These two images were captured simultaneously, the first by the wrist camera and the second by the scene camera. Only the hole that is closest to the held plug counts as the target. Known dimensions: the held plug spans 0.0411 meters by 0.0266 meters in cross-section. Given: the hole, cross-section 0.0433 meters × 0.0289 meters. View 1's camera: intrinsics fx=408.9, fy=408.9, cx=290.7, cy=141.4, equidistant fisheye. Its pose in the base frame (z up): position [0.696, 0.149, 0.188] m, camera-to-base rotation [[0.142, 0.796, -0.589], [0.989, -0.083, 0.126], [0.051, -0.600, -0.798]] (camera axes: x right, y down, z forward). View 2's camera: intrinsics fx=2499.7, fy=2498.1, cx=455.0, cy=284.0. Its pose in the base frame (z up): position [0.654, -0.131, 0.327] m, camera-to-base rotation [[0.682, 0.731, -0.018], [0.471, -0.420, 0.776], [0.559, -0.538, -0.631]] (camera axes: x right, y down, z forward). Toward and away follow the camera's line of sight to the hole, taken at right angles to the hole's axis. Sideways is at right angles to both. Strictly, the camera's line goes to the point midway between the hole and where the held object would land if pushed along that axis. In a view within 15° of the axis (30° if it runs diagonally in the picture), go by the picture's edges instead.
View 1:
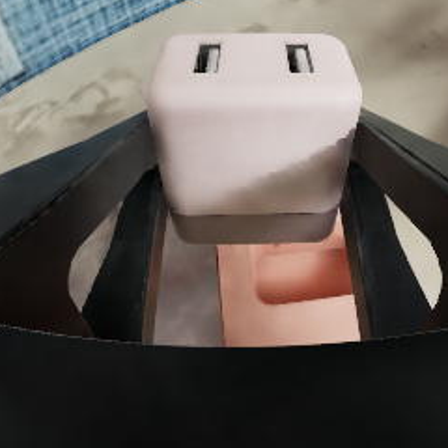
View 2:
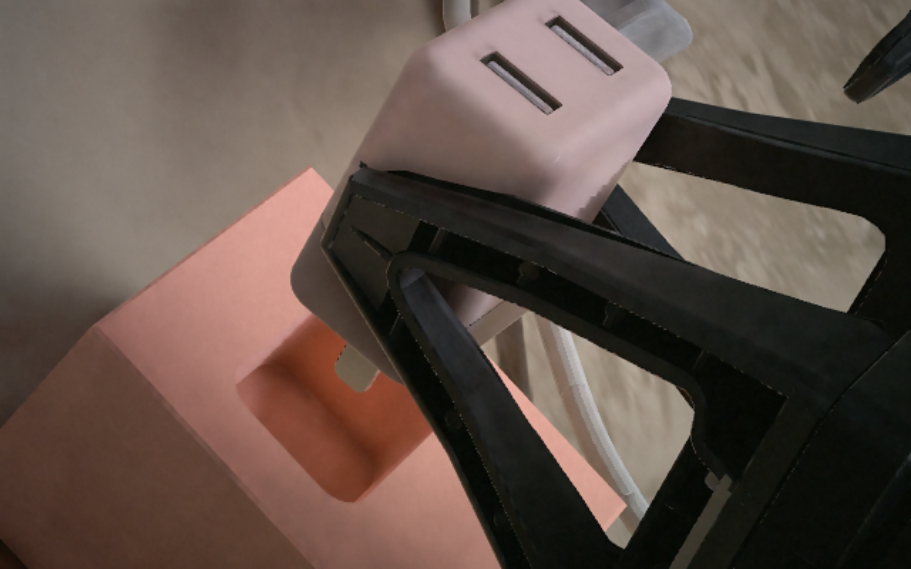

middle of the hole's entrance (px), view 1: [313, 260]
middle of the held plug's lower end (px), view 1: [254, 241]
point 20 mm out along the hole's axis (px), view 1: [319, 238]
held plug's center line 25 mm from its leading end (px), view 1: [253, 185]
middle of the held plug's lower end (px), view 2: [370, 367]
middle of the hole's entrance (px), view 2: [353, 385]
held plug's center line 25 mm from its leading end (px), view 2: [440, 251]
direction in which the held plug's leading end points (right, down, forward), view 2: [-0.42, 0.69, 0.58]
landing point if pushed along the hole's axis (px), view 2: [289, 444]
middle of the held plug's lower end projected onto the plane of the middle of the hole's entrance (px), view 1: [256, 267]
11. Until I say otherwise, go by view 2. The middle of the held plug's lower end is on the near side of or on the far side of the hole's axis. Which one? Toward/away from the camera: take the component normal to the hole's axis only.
near side
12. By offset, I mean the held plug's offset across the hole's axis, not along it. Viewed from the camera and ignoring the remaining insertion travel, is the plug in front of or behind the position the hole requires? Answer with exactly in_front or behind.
in_front
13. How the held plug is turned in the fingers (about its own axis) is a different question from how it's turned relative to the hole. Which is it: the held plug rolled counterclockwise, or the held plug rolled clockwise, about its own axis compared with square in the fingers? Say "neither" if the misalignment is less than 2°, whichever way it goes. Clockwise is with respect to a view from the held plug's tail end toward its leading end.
neither
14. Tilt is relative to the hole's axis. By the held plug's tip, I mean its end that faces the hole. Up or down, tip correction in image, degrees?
Up 11.9°
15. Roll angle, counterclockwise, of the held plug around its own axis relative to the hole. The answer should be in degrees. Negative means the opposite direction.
-4.1
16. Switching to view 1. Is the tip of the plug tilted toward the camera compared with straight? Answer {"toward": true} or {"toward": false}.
{"toward": true}
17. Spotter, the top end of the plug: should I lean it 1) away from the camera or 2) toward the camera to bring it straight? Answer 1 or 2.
2
